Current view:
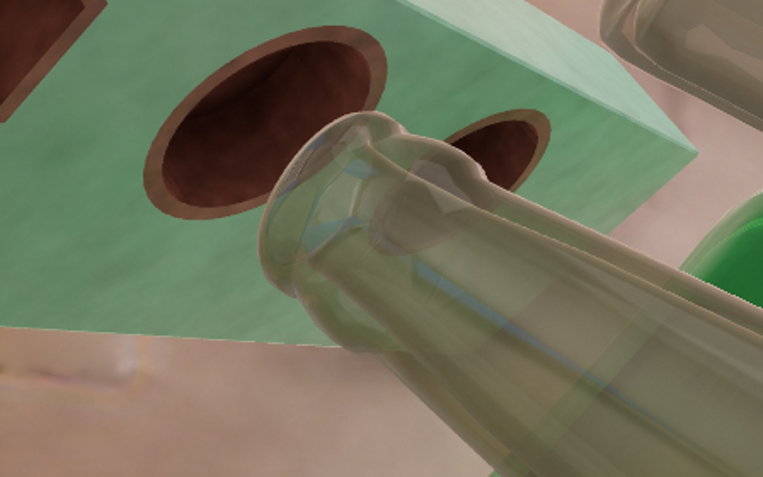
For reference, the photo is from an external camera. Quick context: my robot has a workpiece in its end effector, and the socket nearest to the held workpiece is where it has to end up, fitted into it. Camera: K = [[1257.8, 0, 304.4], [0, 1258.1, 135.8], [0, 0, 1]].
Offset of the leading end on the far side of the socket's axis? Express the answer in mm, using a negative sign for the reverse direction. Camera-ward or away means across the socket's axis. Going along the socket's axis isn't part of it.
0.6
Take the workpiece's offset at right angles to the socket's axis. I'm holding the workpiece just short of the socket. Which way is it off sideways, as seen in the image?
Right.
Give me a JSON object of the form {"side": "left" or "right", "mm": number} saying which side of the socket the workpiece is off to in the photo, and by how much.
{"side": "right", "mm": 0.8}
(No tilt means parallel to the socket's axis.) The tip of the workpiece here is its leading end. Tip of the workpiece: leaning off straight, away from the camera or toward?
Away
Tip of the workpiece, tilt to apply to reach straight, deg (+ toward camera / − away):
2°
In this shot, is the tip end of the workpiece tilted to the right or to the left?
It's tilted to the left.
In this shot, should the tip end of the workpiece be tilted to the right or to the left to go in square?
It should be tilted to the right.
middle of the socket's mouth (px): (269, 128)
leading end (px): (320, 193)
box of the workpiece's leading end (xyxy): [251, 106, 383, 277]
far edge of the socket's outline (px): (300, 174)
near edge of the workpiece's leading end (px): (291, 152)
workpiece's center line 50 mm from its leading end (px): (645, 413)
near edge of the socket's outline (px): (232, 73)
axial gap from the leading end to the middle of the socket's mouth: 12.3 mm
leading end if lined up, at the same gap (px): (314, 194)
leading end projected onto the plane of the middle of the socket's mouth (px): (275, 127)
